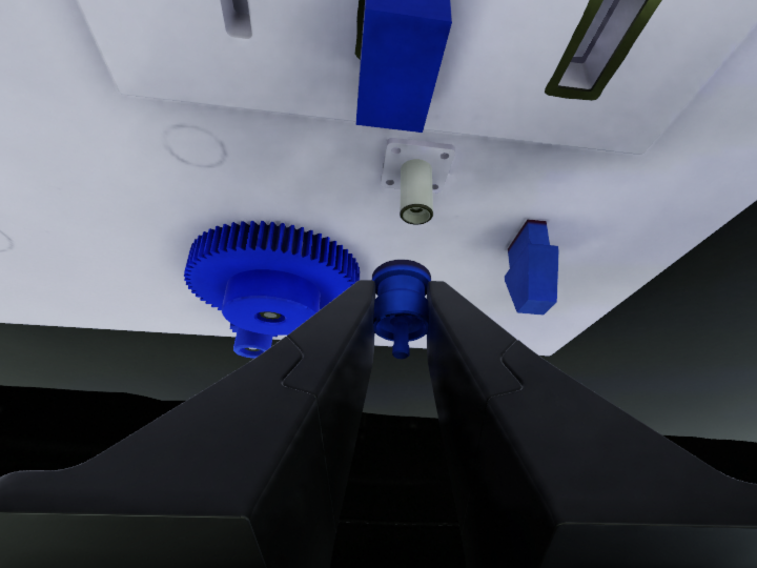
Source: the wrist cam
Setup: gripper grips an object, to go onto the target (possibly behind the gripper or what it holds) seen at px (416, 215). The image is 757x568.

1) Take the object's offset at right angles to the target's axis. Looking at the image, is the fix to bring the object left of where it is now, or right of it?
The fix is to bring it right.
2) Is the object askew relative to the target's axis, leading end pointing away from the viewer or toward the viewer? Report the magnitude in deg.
away, 10.1 degrees
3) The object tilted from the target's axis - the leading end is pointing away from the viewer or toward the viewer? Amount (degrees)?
away, 10.1 degrees
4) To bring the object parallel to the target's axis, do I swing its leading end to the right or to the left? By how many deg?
0.0 degrees
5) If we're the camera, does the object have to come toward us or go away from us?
toward us
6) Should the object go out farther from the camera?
No
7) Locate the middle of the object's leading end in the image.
(401, 276)
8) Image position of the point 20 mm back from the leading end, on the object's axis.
(400, 346)
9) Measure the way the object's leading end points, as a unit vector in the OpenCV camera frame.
[0.02, -0.79, 0.61]
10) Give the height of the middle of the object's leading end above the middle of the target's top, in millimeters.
14.4 mm
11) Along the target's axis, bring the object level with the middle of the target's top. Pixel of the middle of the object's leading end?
(401, 228)
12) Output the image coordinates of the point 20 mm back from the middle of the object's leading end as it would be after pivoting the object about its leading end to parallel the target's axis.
(401, 353)
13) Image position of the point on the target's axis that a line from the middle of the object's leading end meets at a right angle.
(417, 265)
